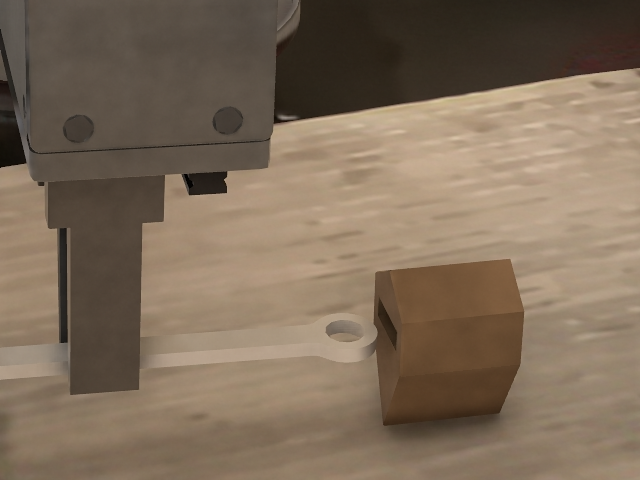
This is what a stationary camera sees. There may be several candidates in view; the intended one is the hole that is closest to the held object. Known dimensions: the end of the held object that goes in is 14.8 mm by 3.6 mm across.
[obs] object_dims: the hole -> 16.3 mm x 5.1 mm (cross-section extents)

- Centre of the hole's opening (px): [387, 323]
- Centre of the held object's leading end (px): [376, 335]
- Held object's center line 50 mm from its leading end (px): [159, 352]
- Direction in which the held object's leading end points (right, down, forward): [0.98, -0.07, 0.21]
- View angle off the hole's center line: 76°
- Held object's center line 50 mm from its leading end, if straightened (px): [160, 357]
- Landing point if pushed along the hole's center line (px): [385, 334]

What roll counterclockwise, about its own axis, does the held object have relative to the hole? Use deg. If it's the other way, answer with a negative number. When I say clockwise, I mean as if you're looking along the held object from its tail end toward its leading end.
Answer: -4

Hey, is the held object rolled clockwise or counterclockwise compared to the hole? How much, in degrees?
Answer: Clockwise, 4°

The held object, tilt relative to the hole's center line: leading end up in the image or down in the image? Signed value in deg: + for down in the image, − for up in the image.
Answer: 1

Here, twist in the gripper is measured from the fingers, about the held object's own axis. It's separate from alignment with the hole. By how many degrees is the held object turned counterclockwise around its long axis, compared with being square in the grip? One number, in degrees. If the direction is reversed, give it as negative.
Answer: -3
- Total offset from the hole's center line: 0.004 m
